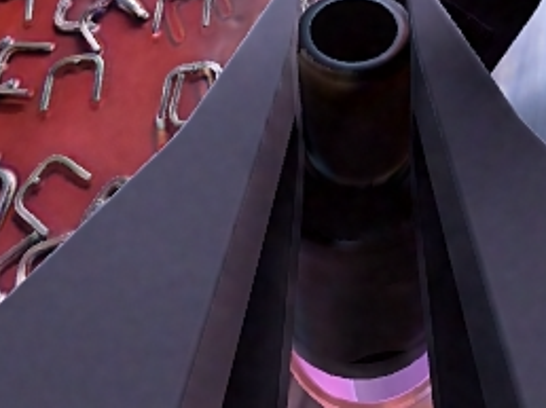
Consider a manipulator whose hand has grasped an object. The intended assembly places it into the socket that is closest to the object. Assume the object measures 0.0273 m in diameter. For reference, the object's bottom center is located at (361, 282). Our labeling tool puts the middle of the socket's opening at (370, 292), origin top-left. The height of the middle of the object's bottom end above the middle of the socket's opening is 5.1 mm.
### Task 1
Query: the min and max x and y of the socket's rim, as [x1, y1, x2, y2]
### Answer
[283, 197, 461, 401]

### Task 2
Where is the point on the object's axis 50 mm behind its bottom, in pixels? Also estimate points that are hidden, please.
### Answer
(354, 44)

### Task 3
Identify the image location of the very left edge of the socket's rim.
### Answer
(282, 296)

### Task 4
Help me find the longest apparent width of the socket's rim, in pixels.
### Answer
205 px

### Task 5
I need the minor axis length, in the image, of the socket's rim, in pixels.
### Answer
176 px

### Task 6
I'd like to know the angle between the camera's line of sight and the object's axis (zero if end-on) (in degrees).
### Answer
29.7°

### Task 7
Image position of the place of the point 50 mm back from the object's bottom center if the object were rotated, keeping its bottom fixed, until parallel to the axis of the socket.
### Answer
(276, 150)

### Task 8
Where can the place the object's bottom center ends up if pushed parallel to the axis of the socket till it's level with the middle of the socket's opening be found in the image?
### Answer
(368, 292)

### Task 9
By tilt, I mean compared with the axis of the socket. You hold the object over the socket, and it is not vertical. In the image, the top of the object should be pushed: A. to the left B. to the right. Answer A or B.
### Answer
A

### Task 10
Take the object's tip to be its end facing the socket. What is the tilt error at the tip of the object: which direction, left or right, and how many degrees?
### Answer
Left, 9.1°

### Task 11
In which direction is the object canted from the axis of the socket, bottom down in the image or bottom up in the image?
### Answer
Down

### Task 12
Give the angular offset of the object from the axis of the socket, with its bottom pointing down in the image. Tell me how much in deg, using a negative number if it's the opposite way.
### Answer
15.1
